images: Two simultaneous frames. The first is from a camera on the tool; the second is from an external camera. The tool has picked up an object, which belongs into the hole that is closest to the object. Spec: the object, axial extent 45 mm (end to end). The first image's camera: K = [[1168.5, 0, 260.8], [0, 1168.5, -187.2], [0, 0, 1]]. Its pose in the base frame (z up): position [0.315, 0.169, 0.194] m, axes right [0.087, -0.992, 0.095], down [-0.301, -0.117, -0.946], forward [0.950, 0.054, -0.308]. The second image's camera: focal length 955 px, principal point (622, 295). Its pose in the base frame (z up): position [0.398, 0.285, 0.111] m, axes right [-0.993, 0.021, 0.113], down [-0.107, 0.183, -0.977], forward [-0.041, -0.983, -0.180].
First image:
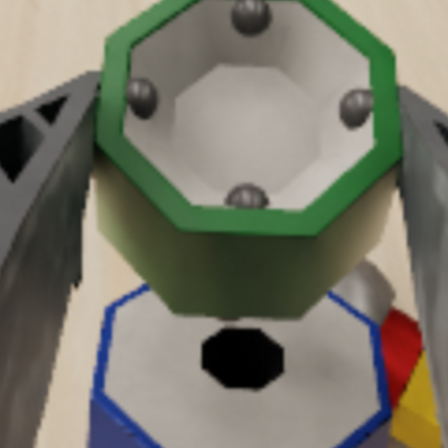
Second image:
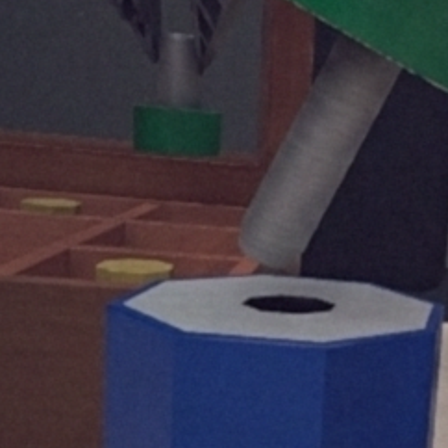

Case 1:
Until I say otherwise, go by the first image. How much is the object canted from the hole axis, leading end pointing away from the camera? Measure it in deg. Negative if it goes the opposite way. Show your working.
If it were straight, the object would be seen about 49° from end-on
It's seen about 25° from end-on
Its top leans 49 - 25 = 24° toward the camera, so its leading end points away from the camera
So: 24
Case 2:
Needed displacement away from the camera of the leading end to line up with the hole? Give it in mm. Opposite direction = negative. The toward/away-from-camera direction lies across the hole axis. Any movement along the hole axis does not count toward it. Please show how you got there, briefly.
The first image: leading end at (228, 301), hole at (243, 357)
The second image: leading end at (261, 257), hole at (289, 304)
Let g be the gap along the axis, d the offset away from the first image's camera, and s the offset to the right in the first image
s ≈ -2.6 mm
In the first image it looks 6.1 mm out along the axis: 0.73 g + 0.68 d + 0.01 s = 6.1
In the second image it looks -3.4 mm across the axis (right is positive): -0.96 d + 0.27 s = -3.4
Solving: g = 5.8 mm, d = 2.8 mm
So: -2.8
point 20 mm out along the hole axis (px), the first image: (258, 222)
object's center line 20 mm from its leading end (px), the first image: (236, 220)
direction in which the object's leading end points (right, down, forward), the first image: [-0.07, 0.74, 0.67]
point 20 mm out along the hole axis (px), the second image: (298, 136)
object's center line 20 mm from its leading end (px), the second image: (341, 106)
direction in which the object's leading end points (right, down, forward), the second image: [-0.51, 0.85, 0.13]
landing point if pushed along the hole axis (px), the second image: (259, 306)
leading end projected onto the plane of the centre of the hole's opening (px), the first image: (224, 338)
